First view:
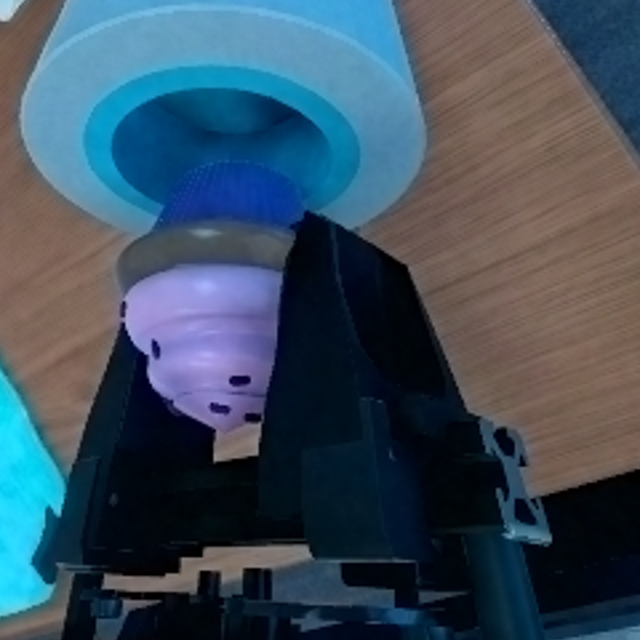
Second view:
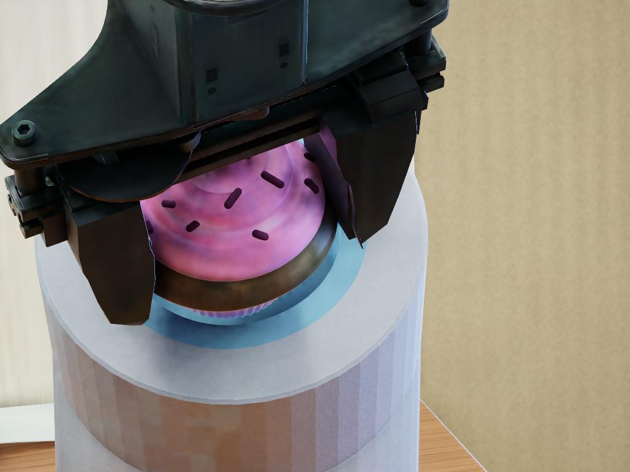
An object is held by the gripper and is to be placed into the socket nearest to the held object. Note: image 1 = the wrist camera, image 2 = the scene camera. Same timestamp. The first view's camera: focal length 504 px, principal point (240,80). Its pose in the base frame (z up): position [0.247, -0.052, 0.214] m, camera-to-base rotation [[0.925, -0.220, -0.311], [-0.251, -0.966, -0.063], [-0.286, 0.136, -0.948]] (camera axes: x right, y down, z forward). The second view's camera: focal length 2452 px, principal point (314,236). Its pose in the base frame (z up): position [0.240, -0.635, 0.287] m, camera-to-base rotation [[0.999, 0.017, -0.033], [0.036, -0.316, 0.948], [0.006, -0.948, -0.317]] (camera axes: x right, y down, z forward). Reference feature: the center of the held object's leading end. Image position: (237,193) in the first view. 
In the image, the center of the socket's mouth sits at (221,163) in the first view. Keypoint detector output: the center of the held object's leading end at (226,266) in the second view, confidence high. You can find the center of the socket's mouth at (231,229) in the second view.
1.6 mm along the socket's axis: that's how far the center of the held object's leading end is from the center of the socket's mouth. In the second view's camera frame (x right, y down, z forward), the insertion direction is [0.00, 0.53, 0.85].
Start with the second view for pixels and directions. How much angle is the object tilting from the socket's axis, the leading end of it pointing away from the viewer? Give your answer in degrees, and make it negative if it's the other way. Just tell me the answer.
-1
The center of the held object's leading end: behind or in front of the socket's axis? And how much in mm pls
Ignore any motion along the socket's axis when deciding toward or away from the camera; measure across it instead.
In front, 11 mm
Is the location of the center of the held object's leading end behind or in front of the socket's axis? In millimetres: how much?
In front, 11 mm
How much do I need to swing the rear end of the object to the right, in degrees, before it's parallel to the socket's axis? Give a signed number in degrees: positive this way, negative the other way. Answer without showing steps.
-1
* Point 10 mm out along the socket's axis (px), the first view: (218,200)
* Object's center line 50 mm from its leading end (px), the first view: (225,429)
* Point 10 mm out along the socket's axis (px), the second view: (229,207)
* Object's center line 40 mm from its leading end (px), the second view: (222,171)
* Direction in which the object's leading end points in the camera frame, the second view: [-0.01, 0.54, 0.84]
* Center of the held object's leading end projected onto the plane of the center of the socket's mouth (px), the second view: (226,269)
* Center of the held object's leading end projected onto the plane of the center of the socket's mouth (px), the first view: (237,188)
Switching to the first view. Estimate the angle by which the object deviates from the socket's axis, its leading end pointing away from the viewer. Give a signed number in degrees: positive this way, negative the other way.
+1
